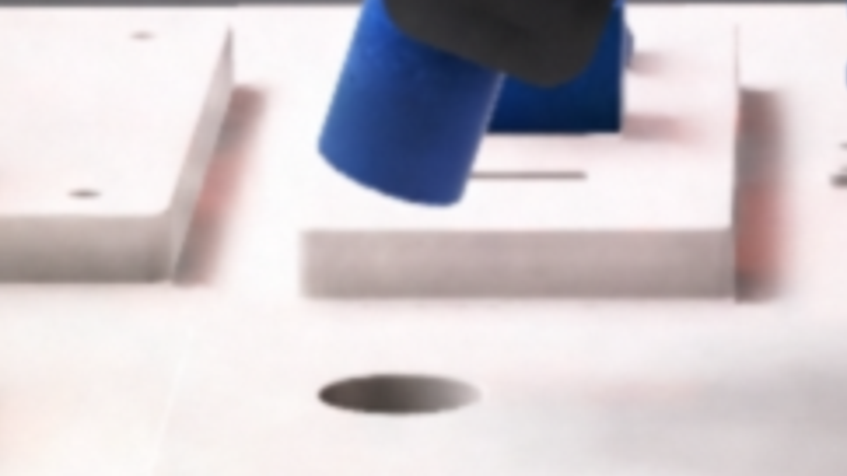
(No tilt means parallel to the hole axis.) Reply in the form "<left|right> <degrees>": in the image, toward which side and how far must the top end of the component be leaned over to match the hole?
left 19

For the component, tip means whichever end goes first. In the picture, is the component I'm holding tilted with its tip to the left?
Yes

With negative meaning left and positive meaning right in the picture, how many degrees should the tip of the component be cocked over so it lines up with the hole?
19°

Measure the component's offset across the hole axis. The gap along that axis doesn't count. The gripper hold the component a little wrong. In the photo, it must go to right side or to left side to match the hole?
Right side

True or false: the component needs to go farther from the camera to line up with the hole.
True

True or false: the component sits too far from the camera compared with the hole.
False

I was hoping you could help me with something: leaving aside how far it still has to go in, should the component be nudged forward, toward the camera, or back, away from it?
back

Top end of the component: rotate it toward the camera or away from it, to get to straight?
Away

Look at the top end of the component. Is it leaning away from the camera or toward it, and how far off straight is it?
Toward the camera, 3 degrees
